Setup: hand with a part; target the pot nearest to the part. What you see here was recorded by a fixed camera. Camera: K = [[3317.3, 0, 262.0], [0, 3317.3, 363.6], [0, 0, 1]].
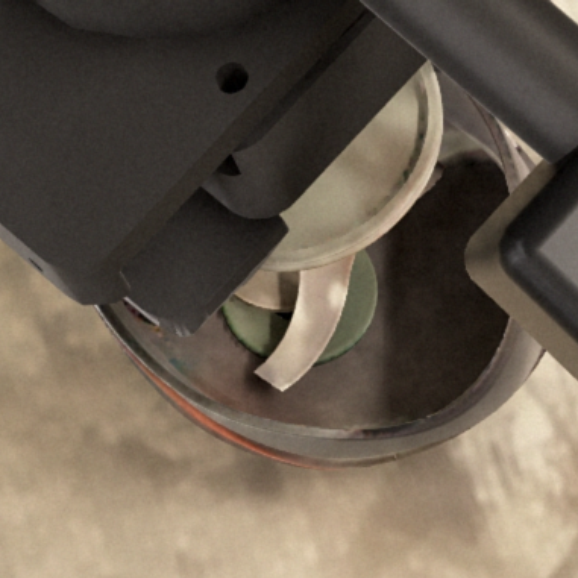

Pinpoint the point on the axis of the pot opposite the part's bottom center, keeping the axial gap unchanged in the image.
(314, 188)

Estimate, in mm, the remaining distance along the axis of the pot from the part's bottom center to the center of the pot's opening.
20.3 mm

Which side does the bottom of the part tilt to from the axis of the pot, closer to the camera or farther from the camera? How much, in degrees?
Farther, 3°

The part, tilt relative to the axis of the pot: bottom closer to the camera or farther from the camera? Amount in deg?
Farther, 3°

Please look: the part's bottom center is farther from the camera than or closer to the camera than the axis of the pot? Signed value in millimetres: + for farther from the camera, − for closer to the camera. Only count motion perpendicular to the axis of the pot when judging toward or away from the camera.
+8.1

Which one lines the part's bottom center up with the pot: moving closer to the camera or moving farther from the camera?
Closer

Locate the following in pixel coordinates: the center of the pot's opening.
(306, 229)

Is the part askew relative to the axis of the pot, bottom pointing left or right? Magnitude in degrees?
Right, 9°

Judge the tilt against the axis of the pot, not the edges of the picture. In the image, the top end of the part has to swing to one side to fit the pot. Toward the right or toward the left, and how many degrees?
Toward the right, 9°

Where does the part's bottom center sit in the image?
(296, 132)

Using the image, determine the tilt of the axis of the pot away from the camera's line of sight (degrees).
18°

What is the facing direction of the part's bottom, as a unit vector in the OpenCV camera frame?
[0.11, 0.23, 0.97]

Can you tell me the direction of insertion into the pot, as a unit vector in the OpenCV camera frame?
[-0.05, 0.26, 0.96]
